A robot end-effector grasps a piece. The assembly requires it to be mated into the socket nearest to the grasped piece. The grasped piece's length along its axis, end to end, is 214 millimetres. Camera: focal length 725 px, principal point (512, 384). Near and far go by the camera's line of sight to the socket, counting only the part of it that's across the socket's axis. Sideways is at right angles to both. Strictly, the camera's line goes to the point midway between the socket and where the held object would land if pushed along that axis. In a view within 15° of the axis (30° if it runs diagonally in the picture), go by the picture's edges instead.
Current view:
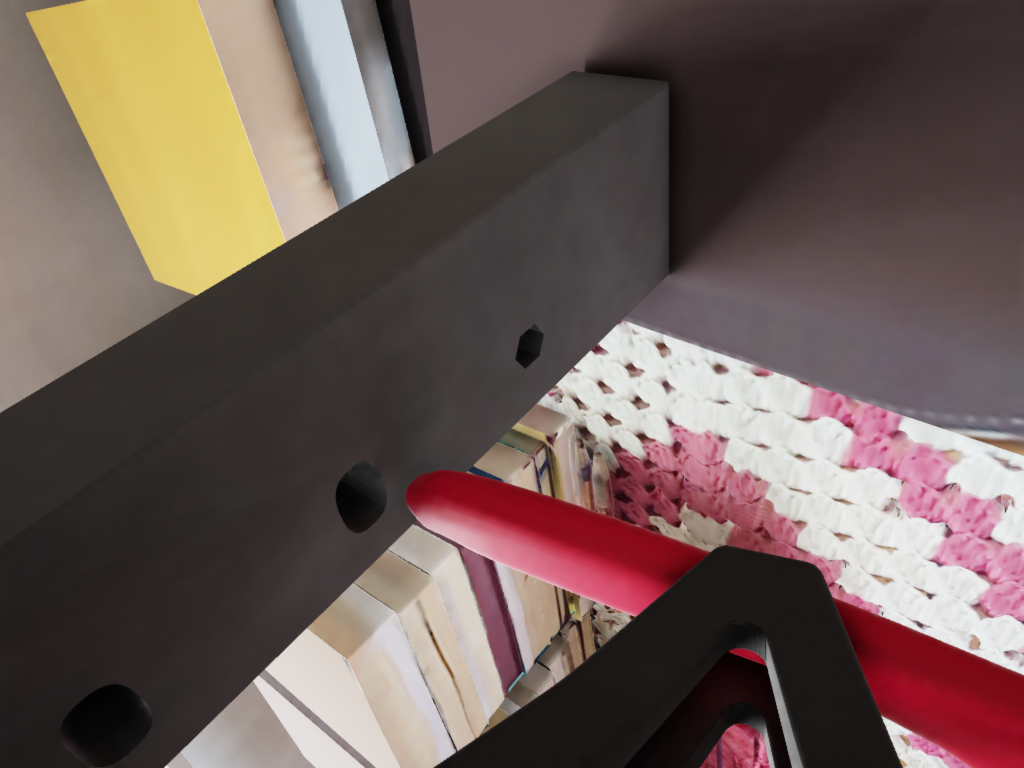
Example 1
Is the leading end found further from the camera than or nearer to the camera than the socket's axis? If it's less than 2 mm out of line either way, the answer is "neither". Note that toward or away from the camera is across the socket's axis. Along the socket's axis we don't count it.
neither
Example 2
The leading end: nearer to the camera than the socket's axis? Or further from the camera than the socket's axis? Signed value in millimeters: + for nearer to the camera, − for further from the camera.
0
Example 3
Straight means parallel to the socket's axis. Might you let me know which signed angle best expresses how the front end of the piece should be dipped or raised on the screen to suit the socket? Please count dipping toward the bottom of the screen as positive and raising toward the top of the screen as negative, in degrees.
-7°
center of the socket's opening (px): (362, 497)
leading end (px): (412, 489)
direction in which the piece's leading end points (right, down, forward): [-0.81, -0.20, 0.55]
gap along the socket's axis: 10 mm
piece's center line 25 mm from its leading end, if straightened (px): (508, 545)
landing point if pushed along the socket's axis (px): (380, 471)
